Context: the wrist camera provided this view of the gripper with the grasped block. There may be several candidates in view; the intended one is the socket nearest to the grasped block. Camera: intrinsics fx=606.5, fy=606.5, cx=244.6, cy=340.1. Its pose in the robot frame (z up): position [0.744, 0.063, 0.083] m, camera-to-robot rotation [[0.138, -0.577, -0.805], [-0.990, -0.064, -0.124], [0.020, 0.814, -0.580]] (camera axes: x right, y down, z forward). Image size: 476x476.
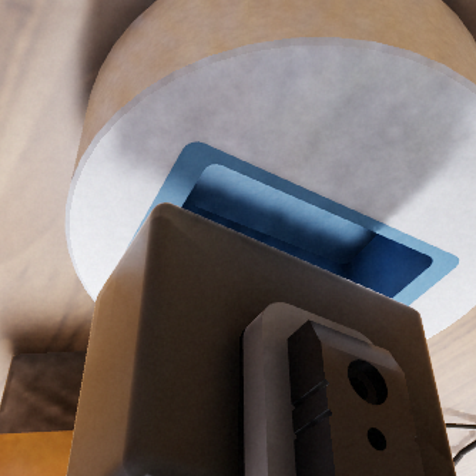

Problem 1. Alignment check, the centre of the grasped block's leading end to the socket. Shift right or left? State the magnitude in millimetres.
Right, 7.3 mm

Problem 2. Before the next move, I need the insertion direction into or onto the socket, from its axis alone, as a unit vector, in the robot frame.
[0.00, 0.00, -1.00]

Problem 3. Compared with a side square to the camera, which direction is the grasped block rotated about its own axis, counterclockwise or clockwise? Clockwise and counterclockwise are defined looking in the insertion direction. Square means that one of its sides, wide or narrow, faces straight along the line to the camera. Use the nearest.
Clockwise

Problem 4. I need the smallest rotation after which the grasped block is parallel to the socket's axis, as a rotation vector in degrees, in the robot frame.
[1, 0, 0]

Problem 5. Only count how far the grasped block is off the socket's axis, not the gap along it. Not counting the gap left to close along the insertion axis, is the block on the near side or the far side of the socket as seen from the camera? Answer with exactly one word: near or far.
near

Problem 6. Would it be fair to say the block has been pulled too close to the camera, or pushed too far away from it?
pulled

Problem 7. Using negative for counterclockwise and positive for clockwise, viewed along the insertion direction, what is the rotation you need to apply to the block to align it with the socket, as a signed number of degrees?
-2.3°

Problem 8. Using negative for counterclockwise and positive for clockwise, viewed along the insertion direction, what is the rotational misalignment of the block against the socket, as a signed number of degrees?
+2.3°

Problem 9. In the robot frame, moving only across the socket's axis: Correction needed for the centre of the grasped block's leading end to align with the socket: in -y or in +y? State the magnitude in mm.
-y, 9.8 mm

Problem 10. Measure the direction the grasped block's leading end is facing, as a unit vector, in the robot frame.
[0.01, -0.01, -1.00]
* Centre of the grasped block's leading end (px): [262, 300]
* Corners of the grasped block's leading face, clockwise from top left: [160, 192], [423, 307], [331, 374], [95, 293]
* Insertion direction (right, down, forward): [-0.02, -0.81, 0.58]
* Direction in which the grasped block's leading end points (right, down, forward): [-0.01, -0.82, 0.57]
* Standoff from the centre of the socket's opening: 21.0 mm
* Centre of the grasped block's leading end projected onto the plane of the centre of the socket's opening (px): [258, 223]
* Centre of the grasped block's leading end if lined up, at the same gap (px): [301, 333]
